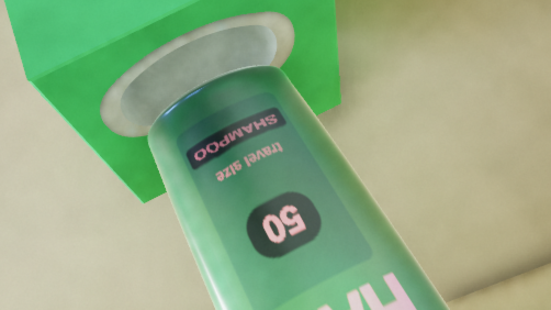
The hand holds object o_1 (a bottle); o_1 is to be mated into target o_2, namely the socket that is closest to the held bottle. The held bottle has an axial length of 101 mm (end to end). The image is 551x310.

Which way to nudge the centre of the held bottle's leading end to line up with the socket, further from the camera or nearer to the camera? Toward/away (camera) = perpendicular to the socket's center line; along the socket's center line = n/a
nearer
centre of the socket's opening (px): (200, 77)
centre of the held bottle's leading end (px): (214, 104)
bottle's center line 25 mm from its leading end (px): (255, 179)
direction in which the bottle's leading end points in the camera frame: [-0.42, -0.72, 0.55]
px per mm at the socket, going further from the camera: 2.3
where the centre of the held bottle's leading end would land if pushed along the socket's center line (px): (205, 87)
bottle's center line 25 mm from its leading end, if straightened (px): (254, 180)
